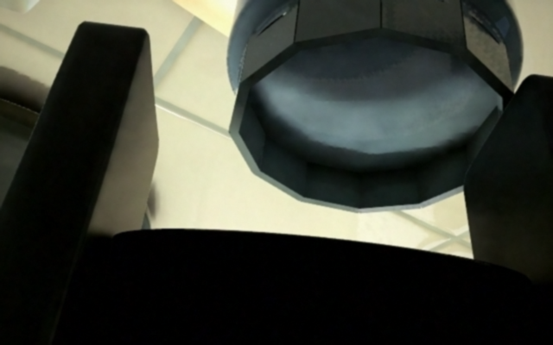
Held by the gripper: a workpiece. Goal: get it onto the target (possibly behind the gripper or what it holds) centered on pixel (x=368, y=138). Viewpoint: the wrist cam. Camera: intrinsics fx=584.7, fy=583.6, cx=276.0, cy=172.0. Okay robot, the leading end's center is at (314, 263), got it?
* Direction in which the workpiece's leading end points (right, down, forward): [0.11, -0.96, 0.24]
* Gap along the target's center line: 21.3 mm
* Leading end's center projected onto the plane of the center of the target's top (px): (324, 118)

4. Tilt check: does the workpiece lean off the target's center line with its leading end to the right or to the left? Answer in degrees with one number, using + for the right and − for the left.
2

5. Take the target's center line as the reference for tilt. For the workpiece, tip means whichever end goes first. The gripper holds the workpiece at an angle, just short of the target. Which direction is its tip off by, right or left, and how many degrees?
Right, 2 degrees

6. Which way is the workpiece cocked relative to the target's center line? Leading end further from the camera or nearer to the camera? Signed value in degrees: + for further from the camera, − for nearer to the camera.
-22

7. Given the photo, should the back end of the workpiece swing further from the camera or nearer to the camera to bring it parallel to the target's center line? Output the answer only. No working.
Nearer

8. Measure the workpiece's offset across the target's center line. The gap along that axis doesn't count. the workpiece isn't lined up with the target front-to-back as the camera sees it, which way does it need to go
back, away from the camera

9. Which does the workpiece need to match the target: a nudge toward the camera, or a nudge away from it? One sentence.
It needs a nudge away from the camera.
